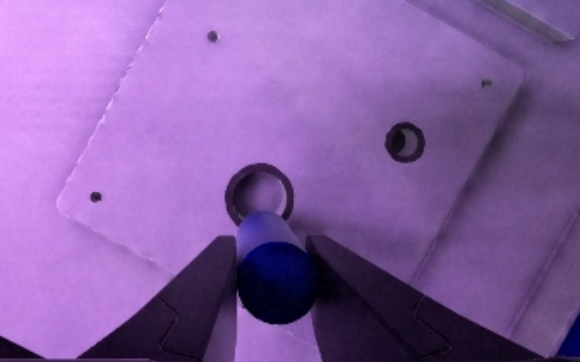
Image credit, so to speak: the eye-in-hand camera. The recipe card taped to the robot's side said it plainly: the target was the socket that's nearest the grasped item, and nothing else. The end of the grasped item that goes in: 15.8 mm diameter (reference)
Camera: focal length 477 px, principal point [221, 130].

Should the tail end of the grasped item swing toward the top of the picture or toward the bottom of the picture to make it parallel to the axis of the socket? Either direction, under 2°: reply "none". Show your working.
Leading end at [263, 237]
30 mm back along its center line: [270, 259]
If it were straight, that would be at [280, 271]
The difference has a component of 11.0 px toward the top of the picture
At about 4.29 px/mm, that's 11.0 / 4.29 = 2.6 mm
Its tail end leans asin(2.6 / 30) = 5° that way, so its leading end points toward the bottom of the picture
So: Down
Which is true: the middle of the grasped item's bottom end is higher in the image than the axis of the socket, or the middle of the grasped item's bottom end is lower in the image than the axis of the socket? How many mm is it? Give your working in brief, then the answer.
Leading end at [263, 237], socket at [259, 199]
Gap along the axis ≈ 9.6 mm
Pushed straight in, it lands at [259, 229]
Its miss has a component of 30.4 px toward the bottom of the picture
Scale that way ≈ 3.17 px/mm
Offset = 30.4 / 3.17 = 9.6 mm
So: Lower, 9.6 mm
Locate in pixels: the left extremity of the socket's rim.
[232, 199]
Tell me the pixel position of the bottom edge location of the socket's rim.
[259, 226]
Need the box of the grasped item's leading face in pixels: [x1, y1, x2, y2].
[237, 210, 290, 264]
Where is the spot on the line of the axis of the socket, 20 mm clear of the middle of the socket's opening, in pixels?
[268, 212]
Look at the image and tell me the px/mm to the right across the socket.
3.2
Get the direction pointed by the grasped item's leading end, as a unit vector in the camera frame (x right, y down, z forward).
[0.04, 0.05, 1.00]
